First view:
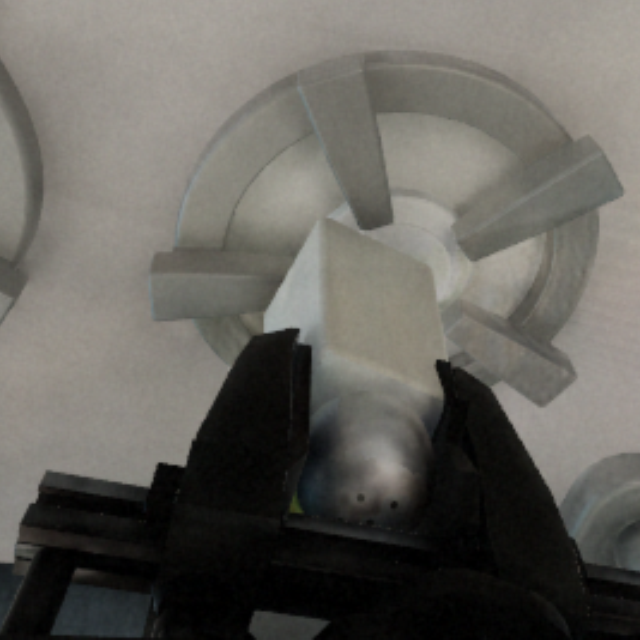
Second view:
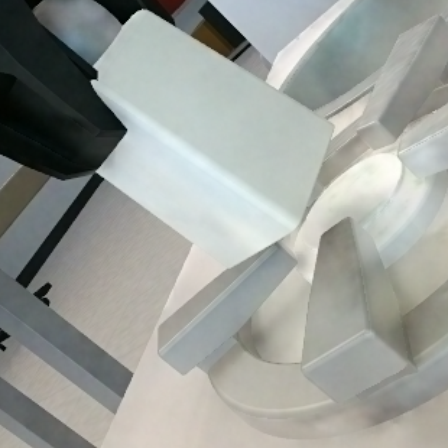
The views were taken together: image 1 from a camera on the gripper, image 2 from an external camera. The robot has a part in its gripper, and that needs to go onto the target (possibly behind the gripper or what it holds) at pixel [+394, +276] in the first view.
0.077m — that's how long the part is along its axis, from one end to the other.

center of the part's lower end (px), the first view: (348, 293)
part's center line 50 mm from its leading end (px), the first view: (356, 412)
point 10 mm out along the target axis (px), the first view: (398, 296)
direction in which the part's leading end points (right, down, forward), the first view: [-0.08, -0.33, 0.94]
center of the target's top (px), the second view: (348, 199)
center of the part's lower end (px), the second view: (280, 199)
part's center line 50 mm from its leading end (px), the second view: (119, 90)
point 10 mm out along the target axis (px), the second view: (325, 175)
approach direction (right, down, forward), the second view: [0.72, 0.65, 0.23]
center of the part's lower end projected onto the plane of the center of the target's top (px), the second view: (328, 244)
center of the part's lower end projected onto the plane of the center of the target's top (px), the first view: (345, 254)

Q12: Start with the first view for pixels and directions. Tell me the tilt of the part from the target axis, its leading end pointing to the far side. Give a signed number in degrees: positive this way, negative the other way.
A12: +9

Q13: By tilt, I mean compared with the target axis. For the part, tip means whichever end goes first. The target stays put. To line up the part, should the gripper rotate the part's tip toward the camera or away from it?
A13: Rotate the tip 9° toward the camera.

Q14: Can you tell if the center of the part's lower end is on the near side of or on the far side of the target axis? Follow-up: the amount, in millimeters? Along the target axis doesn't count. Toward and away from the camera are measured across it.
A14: near side, 10.5 mm

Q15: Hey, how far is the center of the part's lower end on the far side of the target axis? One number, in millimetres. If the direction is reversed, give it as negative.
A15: -10.5

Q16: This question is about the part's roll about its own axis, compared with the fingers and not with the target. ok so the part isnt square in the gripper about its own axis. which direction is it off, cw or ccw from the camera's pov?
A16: cw

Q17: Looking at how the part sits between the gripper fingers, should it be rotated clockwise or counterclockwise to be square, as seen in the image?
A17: Counterclockwise

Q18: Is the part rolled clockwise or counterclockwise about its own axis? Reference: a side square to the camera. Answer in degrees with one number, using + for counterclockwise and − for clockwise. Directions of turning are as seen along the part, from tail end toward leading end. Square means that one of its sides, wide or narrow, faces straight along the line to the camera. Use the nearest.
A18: -32

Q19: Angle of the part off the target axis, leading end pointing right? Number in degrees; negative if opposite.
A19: 0

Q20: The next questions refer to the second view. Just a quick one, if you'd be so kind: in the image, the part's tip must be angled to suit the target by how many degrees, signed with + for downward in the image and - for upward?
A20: +9°

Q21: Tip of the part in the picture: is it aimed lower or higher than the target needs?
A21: higher
